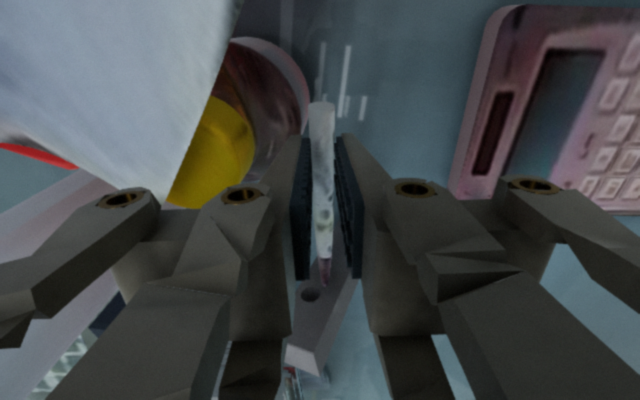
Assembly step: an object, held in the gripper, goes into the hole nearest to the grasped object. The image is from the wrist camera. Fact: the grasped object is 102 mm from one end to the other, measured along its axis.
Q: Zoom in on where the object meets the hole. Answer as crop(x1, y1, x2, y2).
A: crop(290, 240, 390, 340)
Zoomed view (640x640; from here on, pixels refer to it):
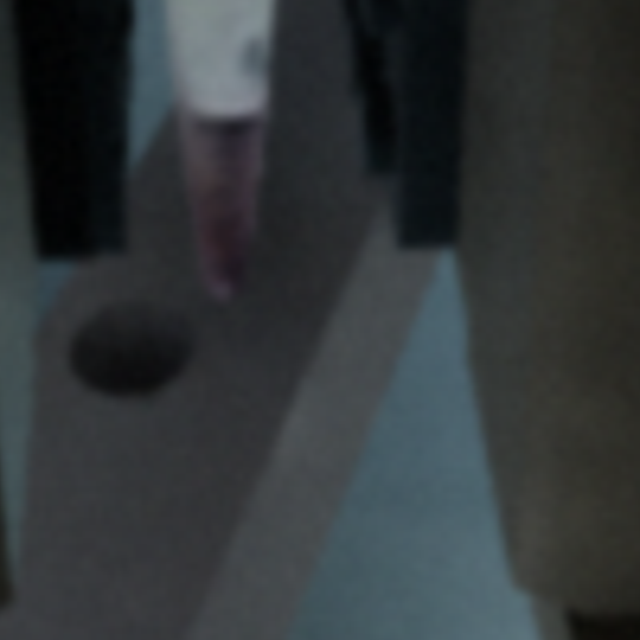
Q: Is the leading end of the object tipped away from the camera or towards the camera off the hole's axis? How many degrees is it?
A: away, 8.2°
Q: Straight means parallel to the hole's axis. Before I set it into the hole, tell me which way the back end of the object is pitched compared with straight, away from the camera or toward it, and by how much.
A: Toward the camera by 8.2°
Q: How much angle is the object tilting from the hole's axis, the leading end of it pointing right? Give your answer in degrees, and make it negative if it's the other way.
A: -5.3
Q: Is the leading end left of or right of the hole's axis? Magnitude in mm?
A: right, 9 mm
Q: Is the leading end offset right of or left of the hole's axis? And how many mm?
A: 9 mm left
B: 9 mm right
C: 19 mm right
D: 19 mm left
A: B
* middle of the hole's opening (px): (132, 346)
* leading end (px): (224, 281)
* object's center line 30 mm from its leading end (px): (219, 56)
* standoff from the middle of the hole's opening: 4 mm
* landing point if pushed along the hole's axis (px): (229, 308)
